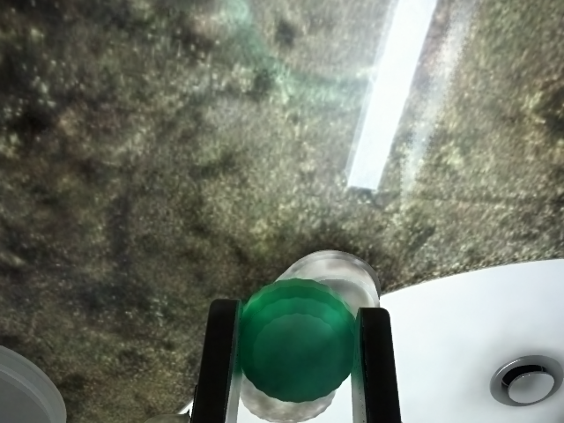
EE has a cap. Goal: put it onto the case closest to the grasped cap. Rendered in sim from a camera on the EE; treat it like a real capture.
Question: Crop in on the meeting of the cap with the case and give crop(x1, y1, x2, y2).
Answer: crop(140, 163, 400, 423)
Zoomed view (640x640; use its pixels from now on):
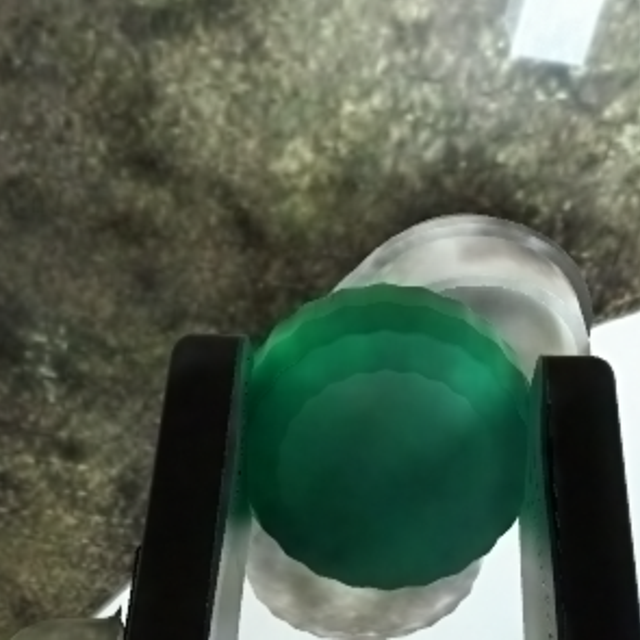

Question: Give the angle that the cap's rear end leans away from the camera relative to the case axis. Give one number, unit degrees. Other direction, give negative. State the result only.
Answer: -16

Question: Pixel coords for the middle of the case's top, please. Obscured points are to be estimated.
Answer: (472, 371)

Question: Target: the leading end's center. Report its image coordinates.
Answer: (384, 421)

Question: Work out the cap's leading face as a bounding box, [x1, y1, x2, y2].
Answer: [235, 280, 534, 553]

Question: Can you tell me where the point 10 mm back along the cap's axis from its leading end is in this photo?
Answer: (386, 470)

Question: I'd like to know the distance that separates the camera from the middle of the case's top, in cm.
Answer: 13.8 cm

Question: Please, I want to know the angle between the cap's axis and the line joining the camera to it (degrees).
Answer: 28

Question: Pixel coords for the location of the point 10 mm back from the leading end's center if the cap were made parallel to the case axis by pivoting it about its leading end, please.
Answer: (388, 493)

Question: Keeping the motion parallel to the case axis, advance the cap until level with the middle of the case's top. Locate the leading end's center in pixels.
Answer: (382, 373)

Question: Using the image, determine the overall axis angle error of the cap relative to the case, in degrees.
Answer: 16
